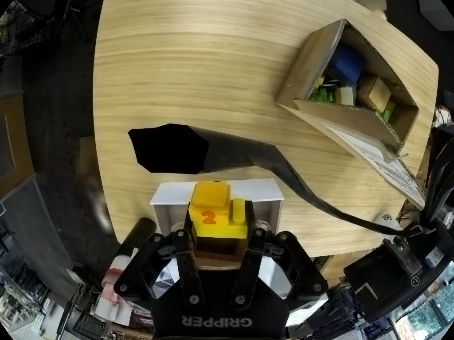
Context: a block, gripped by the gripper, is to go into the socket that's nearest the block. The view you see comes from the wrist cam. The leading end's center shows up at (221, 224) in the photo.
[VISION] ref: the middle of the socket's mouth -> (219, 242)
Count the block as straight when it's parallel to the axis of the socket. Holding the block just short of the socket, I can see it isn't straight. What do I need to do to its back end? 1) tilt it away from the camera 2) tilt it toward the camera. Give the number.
1
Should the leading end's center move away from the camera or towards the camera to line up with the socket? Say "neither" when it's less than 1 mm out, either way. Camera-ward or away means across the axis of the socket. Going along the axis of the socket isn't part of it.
Away
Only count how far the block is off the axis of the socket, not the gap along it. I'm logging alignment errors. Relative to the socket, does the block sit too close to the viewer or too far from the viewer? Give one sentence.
It sits too close to the viewer.
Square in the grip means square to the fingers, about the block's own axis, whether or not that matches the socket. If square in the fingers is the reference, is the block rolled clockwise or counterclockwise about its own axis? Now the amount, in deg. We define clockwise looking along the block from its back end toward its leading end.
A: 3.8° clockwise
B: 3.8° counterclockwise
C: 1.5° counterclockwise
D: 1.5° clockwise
A
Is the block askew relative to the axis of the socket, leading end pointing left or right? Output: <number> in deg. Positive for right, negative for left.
11.5
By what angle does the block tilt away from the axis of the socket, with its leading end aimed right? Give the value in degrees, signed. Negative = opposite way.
11.5
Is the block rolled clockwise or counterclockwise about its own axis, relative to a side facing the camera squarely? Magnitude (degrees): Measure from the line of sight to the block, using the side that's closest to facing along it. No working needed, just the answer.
Clockwise, 7.2°
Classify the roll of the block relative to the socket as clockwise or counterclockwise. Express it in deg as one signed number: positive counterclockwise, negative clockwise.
-4.5
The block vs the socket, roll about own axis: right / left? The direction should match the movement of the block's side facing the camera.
Left
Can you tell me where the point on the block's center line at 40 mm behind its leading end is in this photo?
(219, 195)
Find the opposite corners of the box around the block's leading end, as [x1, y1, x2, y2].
[194, 211, 246, 238]
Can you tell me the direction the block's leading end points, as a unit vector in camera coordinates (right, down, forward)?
[0.02, 0.80, 0.59]
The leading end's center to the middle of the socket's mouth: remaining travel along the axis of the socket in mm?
36 mm
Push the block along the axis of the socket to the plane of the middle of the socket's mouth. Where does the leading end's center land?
(214, 248)
